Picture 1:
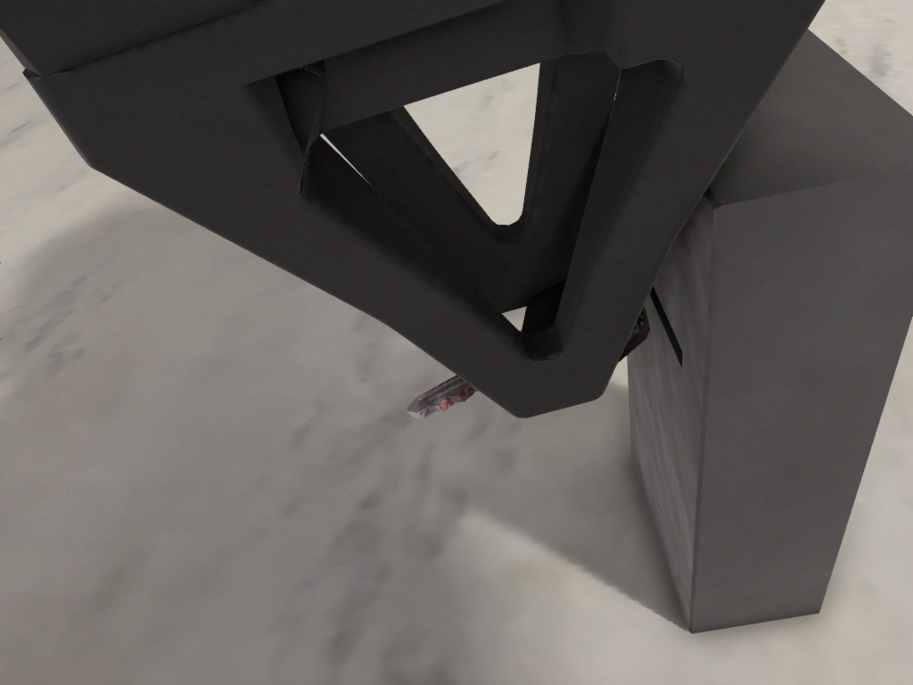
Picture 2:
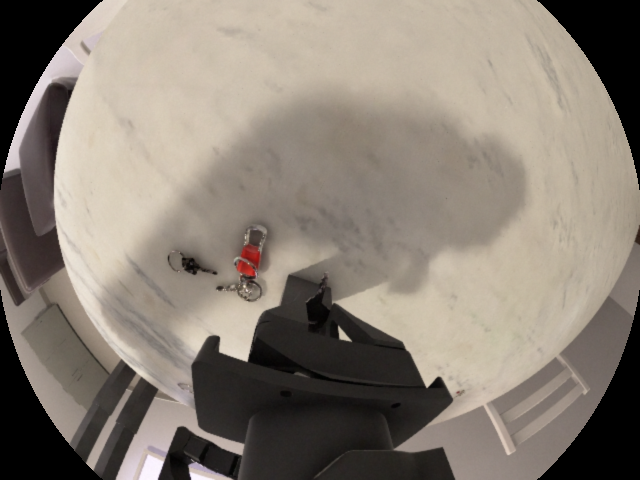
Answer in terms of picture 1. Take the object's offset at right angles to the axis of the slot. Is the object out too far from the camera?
Yes
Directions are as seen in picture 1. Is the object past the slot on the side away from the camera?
Yes
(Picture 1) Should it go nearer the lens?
Yes
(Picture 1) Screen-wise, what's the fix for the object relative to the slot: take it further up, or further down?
Take it further down on the screen.
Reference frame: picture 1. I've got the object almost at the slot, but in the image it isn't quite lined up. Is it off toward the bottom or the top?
top
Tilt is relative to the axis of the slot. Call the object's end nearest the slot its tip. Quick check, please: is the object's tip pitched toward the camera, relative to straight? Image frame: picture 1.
Yes
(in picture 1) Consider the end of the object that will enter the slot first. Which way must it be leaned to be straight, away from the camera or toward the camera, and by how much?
Away from the camera, 13.9°
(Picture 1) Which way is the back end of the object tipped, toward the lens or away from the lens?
Away from the lens
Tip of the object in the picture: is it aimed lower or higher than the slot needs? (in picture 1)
higher
